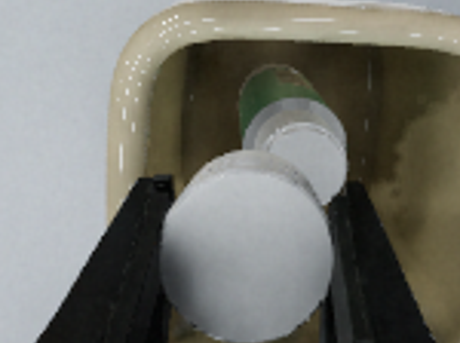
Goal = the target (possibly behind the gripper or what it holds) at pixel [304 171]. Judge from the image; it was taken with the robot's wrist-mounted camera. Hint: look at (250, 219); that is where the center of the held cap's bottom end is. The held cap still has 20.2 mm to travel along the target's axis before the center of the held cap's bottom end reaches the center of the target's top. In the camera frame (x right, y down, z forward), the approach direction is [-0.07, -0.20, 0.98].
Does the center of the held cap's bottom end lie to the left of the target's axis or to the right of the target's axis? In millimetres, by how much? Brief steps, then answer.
Leading end at (250, 219), target at (304, 171)
Gap along the axis ≈ 20.2 mm
Pushed straight on, it lands at (247, 186)
Its miss has a component of 58.6 px to the left
Scale that way ≈ 4.81 px/mm
Offset = 58.6 / 4.81 = 12.2 mm
Final answer: Left, 12.2 mm
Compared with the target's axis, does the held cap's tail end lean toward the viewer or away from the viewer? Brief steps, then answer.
Leading end at (250, 219)
20 mm back along its center line: (247, 248)
If it were straight, that would be at (254, 265)
The difference has a component of 17.7 px toward the viewer
At about 6.3 px/mm, that's 17.7 / 6.3 = 2.8 mm
Its tail end leans asin(2.8 / 20) = 8° that way, so its leading end points away from the viewer
Final answer: Toward
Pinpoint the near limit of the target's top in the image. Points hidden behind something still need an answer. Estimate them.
(294, 130)
